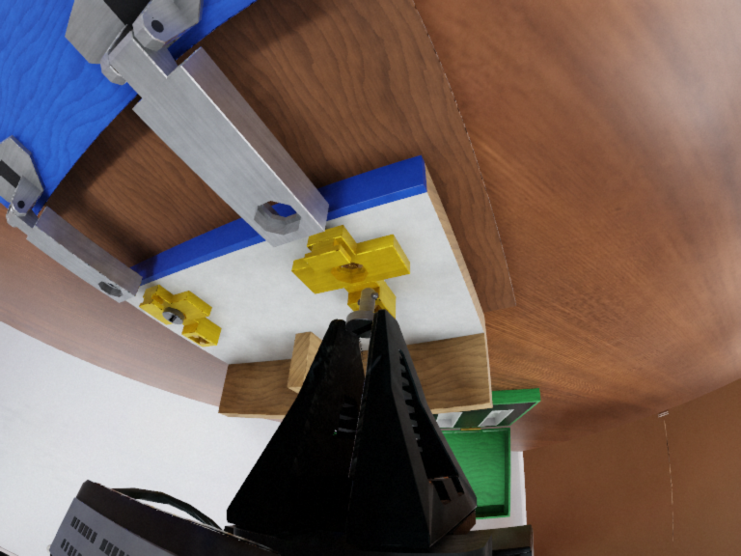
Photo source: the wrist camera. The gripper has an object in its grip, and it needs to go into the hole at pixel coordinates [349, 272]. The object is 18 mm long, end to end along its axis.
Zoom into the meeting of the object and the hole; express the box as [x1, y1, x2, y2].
[280, 230, 410, 360]
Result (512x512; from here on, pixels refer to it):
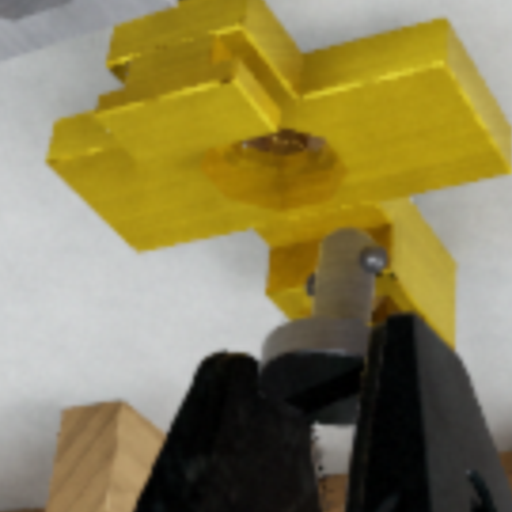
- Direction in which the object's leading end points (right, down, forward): [0.09, -0.78, 0.62]
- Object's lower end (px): [350, 237]
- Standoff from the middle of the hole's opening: 10 mm
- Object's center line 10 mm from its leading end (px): [340, 319]
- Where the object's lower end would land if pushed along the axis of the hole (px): [355, 159]
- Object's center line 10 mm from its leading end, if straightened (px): [344, 322]
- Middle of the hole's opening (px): [273, 169]

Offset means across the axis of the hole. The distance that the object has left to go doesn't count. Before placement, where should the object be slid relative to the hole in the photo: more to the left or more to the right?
It should be slid more to the left.

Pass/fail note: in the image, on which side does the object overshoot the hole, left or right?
Right

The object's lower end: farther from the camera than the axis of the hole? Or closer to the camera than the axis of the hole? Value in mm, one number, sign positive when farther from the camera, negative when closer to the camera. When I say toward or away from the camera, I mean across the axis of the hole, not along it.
-3

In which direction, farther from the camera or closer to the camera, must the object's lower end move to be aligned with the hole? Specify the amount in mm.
3 mm farther
